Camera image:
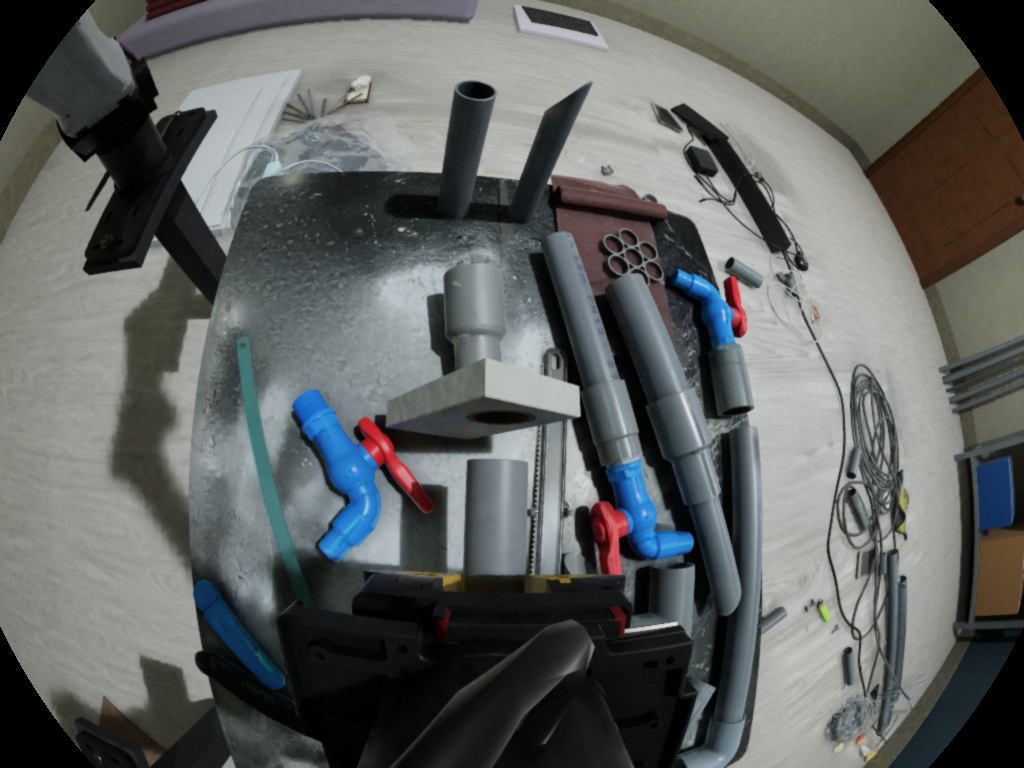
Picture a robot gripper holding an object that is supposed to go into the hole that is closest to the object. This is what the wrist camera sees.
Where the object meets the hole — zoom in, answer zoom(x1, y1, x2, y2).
zoom(380, 330, 690, 640)
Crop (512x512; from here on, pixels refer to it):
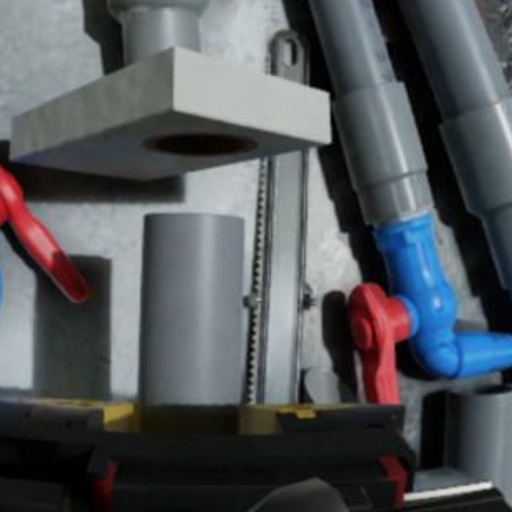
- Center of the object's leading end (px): (194, 217)
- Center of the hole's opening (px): (200, 145)
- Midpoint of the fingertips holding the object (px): (187, 425)
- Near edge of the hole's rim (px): (200, 135)
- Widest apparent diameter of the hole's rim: 95 px
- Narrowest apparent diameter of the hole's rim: 20 px
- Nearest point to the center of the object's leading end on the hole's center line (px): (199, 221)
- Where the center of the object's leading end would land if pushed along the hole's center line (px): (195, 136)
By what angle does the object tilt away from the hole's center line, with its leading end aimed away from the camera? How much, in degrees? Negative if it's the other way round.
-1.2
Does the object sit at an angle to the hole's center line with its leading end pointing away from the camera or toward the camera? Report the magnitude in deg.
Toward, 1.2°
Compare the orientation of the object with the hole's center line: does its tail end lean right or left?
Left
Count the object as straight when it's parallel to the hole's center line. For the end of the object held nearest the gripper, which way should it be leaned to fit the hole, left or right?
right
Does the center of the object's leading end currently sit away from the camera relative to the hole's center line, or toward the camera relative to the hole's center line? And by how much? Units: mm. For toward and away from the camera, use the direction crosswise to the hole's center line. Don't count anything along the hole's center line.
Can't tell exactly from this view: somewhere between 16.0 mm toward and 5.0 mm toward. I'd look again from closer, or from another side.
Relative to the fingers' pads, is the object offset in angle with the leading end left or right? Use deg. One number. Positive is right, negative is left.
0.8
